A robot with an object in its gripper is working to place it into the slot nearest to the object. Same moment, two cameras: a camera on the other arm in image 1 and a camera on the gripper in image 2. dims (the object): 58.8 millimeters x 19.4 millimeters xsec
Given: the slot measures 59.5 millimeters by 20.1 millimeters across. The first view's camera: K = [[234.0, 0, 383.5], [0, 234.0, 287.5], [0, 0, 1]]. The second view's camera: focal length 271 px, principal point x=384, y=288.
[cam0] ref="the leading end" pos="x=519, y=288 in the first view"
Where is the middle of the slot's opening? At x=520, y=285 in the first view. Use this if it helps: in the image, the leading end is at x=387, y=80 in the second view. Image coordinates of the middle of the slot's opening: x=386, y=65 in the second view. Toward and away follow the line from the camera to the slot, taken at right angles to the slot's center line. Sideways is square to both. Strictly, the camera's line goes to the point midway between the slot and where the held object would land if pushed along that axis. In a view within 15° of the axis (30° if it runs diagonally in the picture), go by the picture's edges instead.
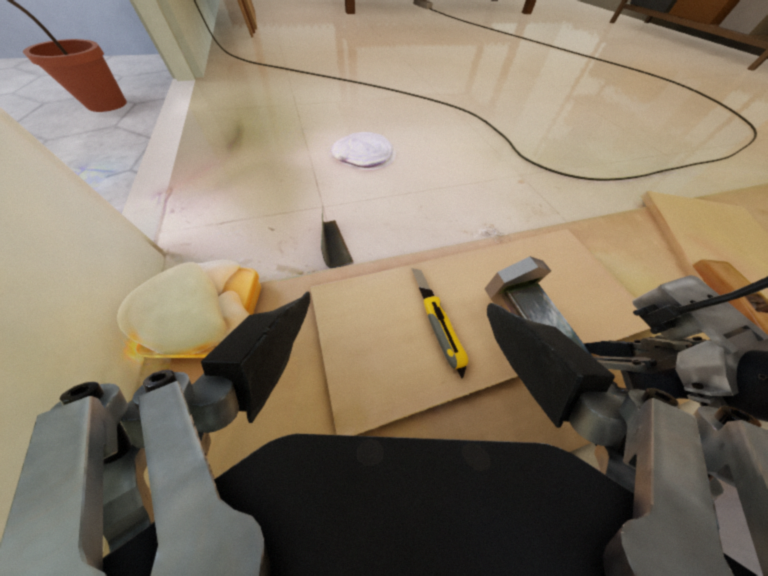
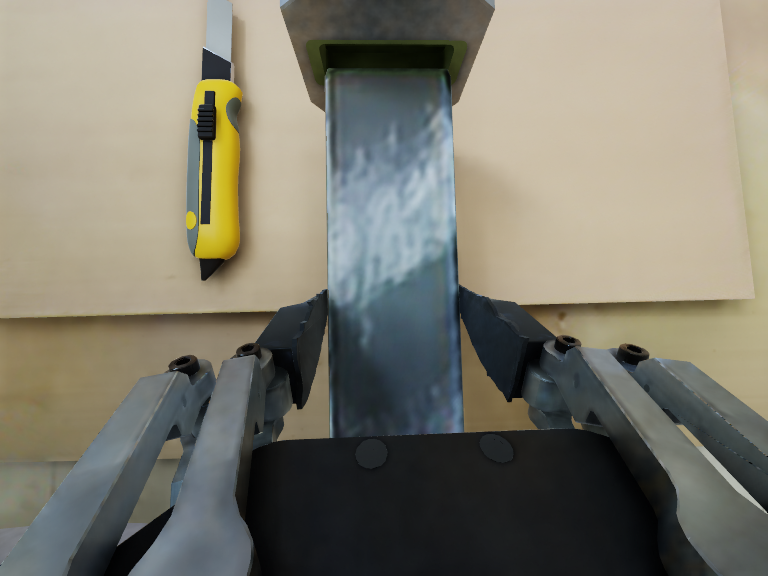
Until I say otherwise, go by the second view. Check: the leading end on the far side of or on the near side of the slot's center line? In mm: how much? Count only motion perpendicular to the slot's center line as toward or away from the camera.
far side, 7 mm
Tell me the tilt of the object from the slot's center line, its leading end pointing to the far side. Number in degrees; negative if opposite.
-1.0
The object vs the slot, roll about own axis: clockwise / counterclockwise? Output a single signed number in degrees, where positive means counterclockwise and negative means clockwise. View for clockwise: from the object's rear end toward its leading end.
-0.7
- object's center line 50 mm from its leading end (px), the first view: x=538, y=317
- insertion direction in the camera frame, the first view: [-0.29, -0.82, 0.49]
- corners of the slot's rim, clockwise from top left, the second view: x=317, y=43, x=455, y=44, x=444, y=82, x=326, y=82
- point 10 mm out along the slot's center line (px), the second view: x=386, y=85
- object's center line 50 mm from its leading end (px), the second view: x=389, y=180
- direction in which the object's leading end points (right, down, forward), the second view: [-0.02, -1.00, 0.05]
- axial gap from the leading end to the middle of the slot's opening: 2 mm
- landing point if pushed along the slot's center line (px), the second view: x=387, y=77
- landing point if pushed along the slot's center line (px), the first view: x=518, y=287
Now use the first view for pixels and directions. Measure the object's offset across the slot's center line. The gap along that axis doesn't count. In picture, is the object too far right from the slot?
No
